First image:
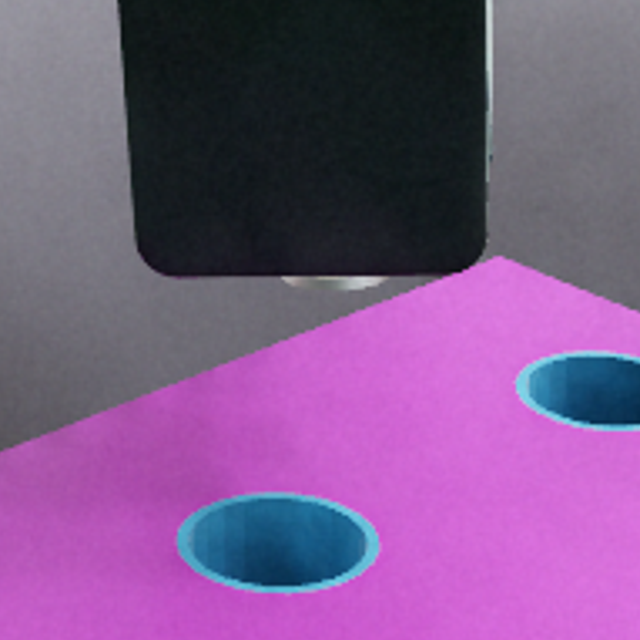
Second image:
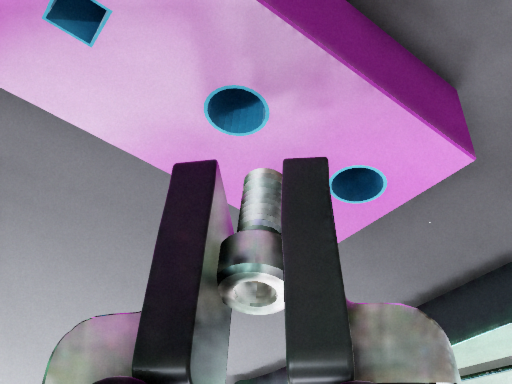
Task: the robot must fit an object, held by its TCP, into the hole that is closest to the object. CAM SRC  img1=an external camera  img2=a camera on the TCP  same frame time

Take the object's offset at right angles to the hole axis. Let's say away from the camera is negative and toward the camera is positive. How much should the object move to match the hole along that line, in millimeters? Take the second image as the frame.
+1.7 mm
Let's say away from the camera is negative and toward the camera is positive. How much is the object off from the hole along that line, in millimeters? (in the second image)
-1.7 mm
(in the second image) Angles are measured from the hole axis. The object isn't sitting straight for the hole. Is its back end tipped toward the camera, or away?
Toward
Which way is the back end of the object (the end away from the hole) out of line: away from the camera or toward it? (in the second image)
Toward it
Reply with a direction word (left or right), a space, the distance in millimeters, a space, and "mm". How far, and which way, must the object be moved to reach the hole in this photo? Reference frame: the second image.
left 7.0 mm
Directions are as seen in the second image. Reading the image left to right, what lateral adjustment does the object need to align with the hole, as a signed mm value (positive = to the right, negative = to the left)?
-7.0 mm
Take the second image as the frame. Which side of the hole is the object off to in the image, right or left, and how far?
Right, 7.0 mm
